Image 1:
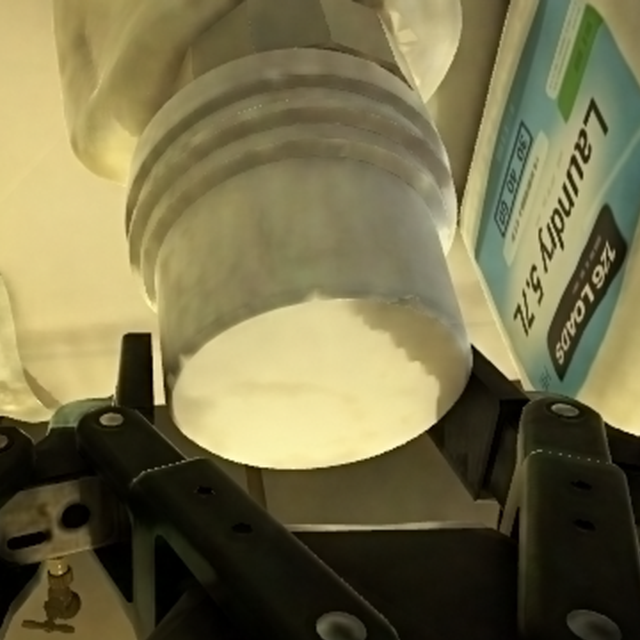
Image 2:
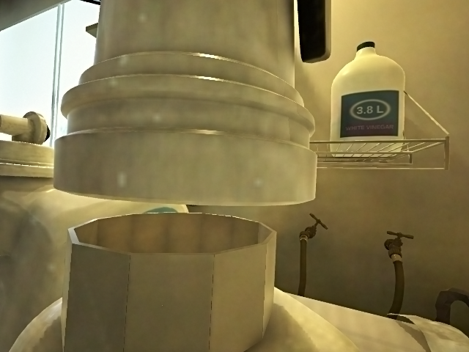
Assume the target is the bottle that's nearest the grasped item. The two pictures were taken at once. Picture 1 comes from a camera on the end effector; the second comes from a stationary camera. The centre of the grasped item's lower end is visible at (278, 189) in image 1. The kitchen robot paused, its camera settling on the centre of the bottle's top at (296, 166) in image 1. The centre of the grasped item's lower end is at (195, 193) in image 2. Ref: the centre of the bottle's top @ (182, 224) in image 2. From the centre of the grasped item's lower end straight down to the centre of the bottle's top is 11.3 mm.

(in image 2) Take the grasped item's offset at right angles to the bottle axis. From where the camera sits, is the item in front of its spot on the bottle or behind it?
in front
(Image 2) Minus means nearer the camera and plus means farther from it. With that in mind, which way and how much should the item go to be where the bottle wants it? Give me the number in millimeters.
+5 mm
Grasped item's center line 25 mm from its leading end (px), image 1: (291, 260)
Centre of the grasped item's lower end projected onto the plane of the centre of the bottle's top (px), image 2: (193, 227)
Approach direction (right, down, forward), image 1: [-0.02, -0.80, 0.60]
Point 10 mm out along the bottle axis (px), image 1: (302, 191)
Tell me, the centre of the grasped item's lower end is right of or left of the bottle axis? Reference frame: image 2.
Right
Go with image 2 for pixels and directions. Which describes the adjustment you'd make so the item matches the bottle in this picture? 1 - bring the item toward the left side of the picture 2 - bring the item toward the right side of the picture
1
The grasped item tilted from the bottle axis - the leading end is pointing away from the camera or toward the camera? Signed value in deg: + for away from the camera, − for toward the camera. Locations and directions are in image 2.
1
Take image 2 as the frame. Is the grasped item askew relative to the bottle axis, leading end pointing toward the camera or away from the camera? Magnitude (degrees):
1° away
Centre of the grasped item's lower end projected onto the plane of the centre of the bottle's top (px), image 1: (273, 161)
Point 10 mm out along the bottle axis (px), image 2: (184, 195)
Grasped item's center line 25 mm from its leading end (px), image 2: (199, 118)
